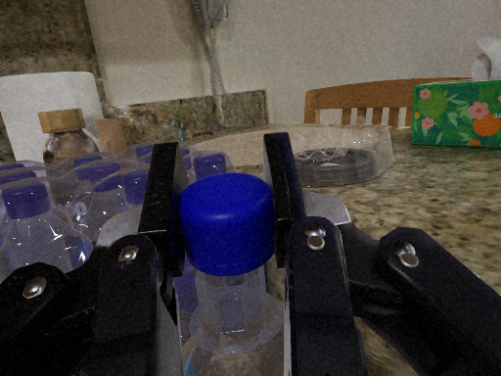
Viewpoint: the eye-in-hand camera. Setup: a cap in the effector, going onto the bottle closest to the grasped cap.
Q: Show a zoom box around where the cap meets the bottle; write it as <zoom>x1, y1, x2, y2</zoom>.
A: <zoom>150, 160, 330, 340</zoom>
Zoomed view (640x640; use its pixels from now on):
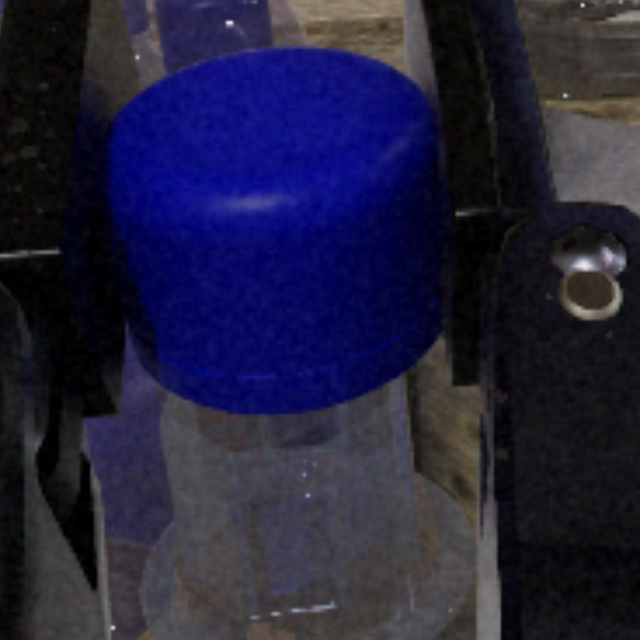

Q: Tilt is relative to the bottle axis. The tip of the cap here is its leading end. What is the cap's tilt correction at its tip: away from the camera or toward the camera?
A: The tip needs 10.1° toward the camera.

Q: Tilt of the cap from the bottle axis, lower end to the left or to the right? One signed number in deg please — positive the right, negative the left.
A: 1.1

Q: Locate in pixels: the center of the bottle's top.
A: (283, 386)

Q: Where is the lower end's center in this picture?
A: (292, 304)

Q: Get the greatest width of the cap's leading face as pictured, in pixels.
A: 322 px

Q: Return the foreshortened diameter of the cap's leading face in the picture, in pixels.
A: 197 px

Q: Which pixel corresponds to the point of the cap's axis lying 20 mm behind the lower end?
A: (263, 112)

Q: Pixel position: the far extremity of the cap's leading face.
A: (279, 218)

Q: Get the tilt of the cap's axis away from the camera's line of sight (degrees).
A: 53.1°

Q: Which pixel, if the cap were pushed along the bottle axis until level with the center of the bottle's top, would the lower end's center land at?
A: (302, 383)
